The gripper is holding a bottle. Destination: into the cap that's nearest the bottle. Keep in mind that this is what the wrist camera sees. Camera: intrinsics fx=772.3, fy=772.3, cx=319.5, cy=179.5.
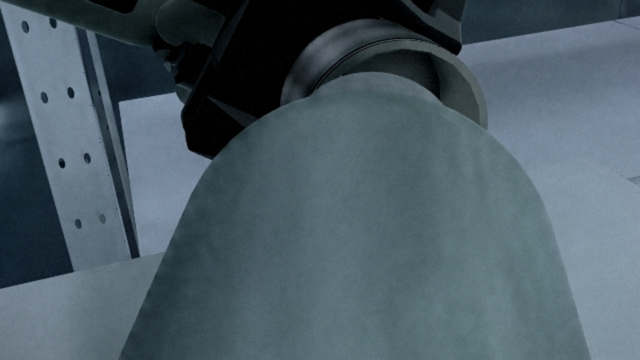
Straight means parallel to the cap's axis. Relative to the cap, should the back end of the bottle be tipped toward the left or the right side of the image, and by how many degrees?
Toward the right side, 19 degrees
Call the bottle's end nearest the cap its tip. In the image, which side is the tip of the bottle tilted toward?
Right
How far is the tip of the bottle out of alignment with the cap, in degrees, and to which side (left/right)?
19 degrees, right
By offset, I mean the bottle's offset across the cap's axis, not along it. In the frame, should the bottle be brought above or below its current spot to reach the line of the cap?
Below
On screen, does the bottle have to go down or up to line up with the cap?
Down
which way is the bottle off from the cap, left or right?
left
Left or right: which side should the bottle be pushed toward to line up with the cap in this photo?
right
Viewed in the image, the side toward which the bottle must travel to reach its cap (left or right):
Right
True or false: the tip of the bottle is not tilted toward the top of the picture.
False
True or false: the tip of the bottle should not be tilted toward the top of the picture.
True
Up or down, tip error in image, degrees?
Up 7°
